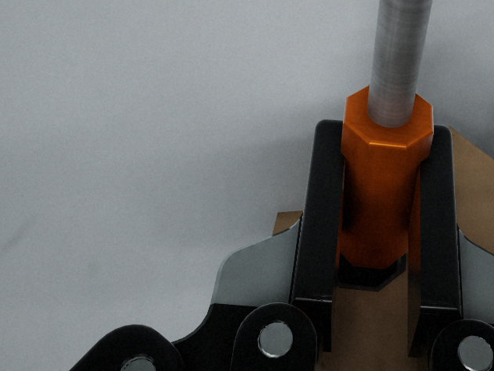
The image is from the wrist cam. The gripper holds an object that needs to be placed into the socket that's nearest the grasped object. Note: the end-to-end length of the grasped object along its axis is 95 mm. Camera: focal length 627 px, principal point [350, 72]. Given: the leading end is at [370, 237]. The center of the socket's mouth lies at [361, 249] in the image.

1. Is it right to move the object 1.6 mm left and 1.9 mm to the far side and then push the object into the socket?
No. That move goes the wrong way. Swing the object's tail end 2° to the far side, pivoting on its leading end. Shift the object 1.6 mm left and 1.9 mm to the near side. Then guide it straight in.
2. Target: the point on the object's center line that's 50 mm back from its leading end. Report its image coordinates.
[395, 69]
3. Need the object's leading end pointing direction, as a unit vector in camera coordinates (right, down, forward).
[-0.06, 0.74, 0.67]
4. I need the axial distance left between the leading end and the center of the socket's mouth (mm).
2.2 mm
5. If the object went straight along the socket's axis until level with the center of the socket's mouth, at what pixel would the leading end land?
[369, 243]
